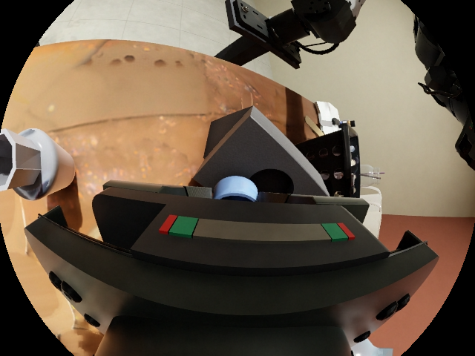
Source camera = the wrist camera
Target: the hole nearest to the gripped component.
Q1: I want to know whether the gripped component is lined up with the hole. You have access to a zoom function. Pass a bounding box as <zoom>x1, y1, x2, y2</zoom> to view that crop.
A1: <zoom>160, 70, 340, 250</zoom>
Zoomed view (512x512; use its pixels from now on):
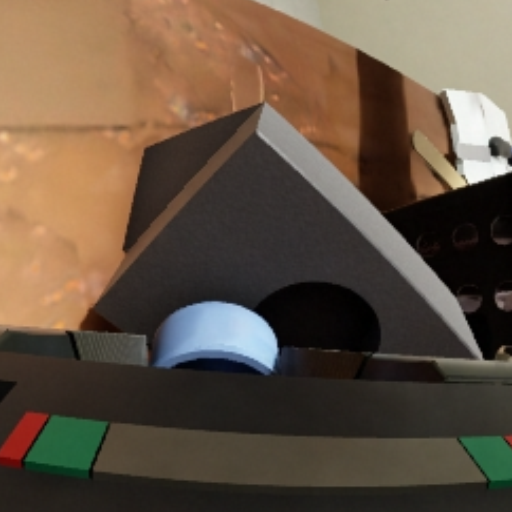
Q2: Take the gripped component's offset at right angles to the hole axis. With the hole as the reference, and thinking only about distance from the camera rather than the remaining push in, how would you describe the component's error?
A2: Further from the camera than the target
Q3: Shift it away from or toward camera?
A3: Toward
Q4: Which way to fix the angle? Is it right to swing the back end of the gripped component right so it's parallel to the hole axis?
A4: No
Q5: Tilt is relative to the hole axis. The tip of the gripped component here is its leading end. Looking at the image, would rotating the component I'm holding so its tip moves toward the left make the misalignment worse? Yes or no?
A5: Yes
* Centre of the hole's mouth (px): (312, 340)
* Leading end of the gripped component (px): (214, 348)
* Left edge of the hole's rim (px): (243, 333)
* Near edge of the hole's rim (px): (323, 281)
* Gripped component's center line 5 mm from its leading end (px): (214, 361)
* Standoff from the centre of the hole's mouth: 2 mm
